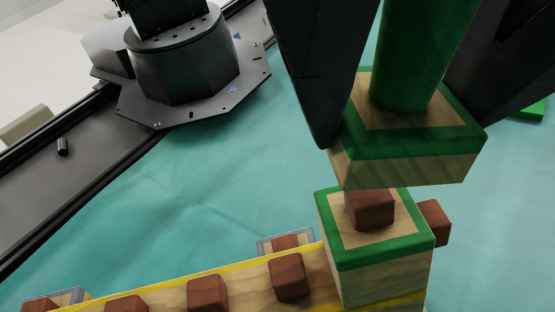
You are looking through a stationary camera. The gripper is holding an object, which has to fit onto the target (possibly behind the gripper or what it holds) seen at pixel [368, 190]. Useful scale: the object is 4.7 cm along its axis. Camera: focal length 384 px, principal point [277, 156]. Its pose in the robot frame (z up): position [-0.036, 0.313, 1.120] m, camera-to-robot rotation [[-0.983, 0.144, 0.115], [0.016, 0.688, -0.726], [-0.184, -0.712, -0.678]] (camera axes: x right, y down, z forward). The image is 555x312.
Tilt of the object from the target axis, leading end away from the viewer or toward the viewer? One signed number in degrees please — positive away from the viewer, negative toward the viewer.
-3

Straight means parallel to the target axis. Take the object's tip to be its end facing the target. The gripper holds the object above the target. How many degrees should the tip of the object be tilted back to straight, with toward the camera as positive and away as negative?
-3°

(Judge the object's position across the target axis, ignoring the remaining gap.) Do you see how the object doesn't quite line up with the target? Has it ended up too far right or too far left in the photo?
It's ended up too far right.

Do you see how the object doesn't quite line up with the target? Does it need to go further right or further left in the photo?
It needs to go further left.

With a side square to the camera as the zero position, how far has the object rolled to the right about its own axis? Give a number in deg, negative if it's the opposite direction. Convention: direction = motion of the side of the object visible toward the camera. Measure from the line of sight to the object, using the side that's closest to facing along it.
32

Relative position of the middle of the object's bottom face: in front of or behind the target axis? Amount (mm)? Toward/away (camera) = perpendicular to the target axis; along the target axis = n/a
in front, 3 mm

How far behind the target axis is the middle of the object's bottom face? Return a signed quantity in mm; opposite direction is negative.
-3

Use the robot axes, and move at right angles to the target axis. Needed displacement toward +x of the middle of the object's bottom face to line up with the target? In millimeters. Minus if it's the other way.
3

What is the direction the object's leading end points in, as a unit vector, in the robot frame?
[0.25, 0.01, -0.97]

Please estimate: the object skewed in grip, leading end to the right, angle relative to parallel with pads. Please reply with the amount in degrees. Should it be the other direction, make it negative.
0

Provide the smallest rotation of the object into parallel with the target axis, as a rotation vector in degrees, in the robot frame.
[-1, 14, 0]

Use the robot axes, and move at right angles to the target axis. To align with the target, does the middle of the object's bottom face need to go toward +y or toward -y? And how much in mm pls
-y, 3 mm

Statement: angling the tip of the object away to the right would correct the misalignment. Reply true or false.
true

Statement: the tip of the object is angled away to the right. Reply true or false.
false
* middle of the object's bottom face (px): [381, 146]
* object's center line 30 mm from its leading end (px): [416, 41]
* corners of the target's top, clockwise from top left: [342, 180], [380, 171], [396, 200], [355, 210]
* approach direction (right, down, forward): [0.18, 0.71, 0.68]
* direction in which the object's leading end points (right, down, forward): [-0.07, 0.73, 0.68]
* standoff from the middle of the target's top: 21 mm
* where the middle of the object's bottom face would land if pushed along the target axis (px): [381, 196]
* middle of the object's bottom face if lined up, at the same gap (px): [366, 140]
